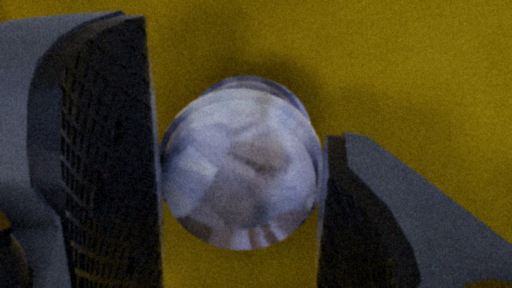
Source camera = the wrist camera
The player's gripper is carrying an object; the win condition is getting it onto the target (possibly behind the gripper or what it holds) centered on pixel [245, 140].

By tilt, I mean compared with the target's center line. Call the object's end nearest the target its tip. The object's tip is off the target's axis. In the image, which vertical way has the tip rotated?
Up
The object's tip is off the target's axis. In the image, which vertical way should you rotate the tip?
Down
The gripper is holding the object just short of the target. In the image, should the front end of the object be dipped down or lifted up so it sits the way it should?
down
